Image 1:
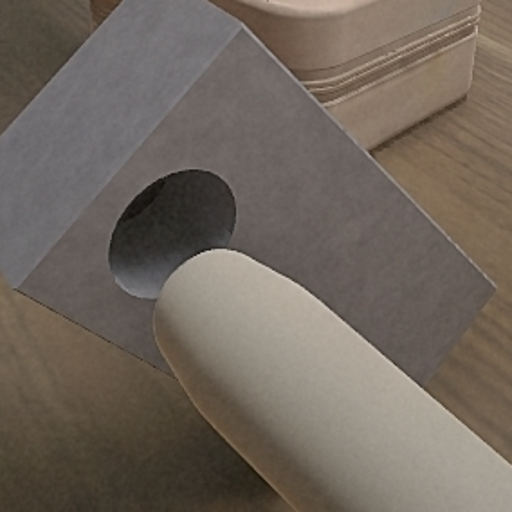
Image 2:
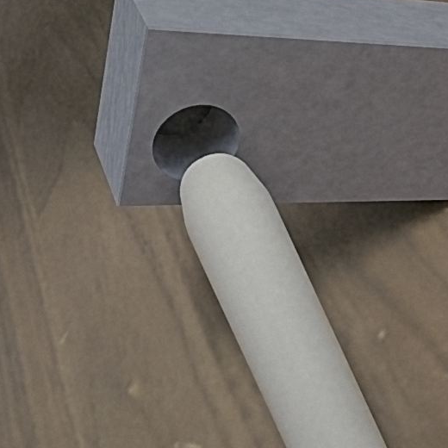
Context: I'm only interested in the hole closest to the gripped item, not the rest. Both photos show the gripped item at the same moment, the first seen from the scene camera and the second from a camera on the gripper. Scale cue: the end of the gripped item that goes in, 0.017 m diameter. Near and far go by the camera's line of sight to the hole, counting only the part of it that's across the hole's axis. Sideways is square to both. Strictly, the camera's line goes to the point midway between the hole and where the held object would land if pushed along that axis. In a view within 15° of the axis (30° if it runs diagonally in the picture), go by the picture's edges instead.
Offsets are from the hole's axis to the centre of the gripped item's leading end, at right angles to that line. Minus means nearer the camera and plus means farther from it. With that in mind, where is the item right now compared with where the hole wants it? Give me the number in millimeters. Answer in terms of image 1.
+2 mm
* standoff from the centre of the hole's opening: 8 mm
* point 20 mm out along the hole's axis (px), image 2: (225, 198)
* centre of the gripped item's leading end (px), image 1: (197, 296)
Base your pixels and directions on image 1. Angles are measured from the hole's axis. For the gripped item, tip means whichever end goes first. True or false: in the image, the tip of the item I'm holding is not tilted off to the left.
False
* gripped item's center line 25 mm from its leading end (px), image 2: (243, 246)
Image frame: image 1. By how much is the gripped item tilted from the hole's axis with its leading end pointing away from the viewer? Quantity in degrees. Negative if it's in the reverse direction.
5
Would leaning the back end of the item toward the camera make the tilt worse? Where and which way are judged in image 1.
Yes
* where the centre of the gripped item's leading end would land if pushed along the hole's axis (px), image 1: (165, 261)
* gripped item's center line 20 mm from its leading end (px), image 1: (290, 383)
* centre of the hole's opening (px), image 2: (196, 143)
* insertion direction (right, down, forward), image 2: [-0.41, -0.55, 0.73]
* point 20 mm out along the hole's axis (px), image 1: (259, 323)
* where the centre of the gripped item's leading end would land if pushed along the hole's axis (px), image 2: (202, 157)
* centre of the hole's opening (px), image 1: (175, 234)
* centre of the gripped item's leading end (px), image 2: (213, 179)
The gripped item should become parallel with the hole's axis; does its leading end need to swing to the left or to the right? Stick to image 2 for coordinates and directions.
left
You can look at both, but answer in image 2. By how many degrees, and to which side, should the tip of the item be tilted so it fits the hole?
2° to the left
